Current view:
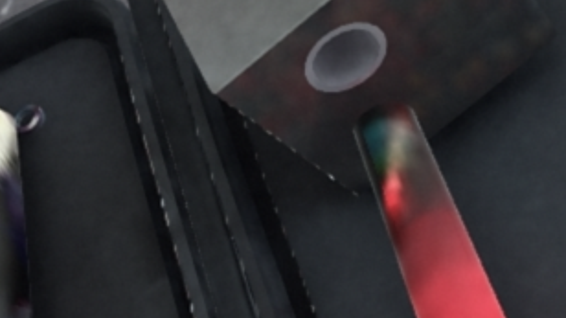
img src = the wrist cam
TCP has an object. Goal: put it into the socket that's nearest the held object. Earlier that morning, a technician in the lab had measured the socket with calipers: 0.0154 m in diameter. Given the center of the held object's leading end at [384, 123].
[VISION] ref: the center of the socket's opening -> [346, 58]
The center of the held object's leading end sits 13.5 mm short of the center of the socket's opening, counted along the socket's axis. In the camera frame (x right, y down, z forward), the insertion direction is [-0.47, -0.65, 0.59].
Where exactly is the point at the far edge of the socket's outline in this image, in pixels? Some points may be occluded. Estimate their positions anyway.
[359, 78]
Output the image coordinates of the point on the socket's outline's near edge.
[332, 36]
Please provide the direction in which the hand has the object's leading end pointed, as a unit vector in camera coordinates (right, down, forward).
[-0.33, -0.73, 0.60]
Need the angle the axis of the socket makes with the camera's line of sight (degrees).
49
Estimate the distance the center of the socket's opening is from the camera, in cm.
21.4 cm
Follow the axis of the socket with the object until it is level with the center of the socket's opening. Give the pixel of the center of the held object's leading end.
[356, 81]
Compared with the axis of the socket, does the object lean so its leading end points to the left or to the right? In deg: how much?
9° right
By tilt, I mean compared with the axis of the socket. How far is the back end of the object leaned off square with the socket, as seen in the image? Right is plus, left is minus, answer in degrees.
-9°
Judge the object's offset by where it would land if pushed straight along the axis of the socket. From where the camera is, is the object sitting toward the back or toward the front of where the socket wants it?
back
